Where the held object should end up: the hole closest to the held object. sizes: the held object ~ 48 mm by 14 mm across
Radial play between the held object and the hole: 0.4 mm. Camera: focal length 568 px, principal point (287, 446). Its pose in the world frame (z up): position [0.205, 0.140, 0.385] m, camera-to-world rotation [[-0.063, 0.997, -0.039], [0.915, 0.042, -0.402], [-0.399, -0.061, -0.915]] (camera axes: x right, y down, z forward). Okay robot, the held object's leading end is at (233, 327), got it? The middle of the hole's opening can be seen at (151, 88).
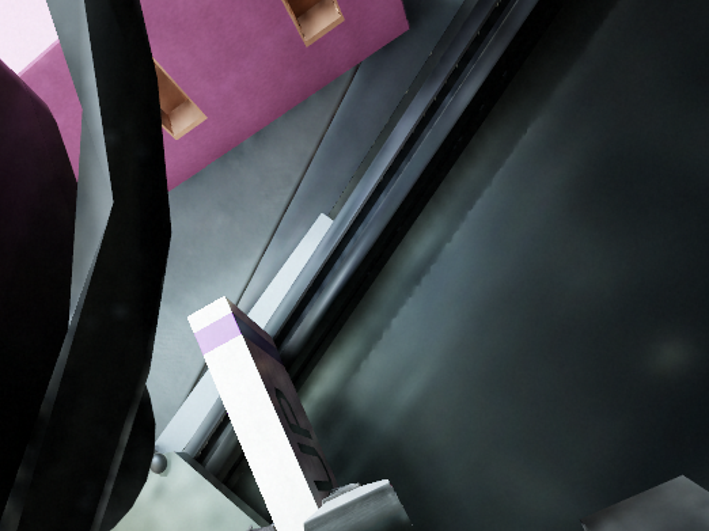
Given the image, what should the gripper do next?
Swing the held object's tail end 5° left, pivoting on its leading end. Turn it 8° counterclockwise, as seen from its tail end. Shift the held object 7.5 mm closer to the camera. Then slide it straight in.
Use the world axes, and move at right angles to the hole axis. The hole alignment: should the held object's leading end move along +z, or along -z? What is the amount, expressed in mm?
+z, 6.9 mm
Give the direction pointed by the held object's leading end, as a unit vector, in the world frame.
[-0.88, -0.47, 0.04]
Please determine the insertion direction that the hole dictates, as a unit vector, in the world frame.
[-0.91, -0.41, 0.00]
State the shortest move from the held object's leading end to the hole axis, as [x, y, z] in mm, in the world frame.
[-1.1, 2.5, 6.9]
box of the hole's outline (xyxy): [90, 28, 203, 136]
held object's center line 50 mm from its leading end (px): (289, 455)
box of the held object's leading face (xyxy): [186, 295, 271, 352]
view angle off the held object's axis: 66°
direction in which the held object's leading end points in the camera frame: [-0.39, -0.90, 0.18]
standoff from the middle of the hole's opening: 98.2 mm
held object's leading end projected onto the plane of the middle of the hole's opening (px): (157, 104)
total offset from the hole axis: 7.5 mm
